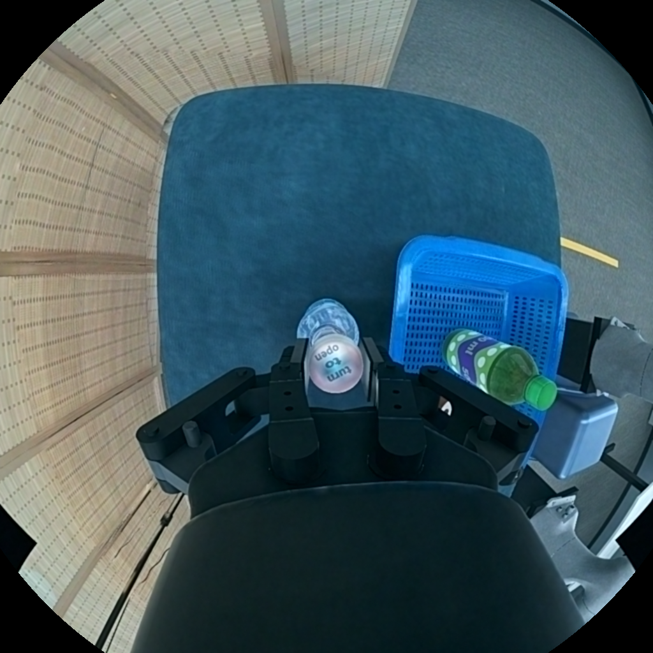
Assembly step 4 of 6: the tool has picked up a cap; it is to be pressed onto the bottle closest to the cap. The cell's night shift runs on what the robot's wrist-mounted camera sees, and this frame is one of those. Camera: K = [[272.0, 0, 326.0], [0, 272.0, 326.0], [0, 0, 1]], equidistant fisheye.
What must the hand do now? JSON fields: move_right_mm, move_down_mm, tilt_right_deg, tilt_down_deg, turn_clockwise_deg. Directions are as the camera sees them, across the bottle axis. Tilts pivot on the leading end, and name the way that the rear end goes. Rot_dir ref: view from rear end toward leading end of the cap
{"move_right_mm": -2.2, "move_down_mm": 7.5, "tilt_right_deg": 0, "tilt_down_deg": 2, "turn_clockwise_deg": 0}
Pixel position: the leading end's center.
(334, 359)
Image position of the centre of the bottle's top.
(328, 346)
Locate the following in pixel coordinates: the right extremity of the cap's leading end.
(361, 359)
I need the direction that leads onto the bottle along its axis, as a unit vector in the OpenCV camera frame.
[-0.01, -0.16, 0.99]
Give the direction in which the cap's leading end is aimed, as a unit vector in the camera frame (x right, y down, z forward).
[-0.01, -0.13, 0.99]
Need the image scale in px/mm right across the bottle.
1.2
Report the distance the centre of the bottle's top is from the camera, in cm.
22.2 cm
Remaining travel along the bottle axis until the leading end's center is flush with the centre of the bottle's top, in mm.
Can't tell exactly from nearly end-on: probably 57 to 80 mm. A look from the side would settle it.
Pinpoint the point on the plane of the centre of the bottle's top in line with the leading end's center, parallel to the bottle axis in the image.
(331, 337)
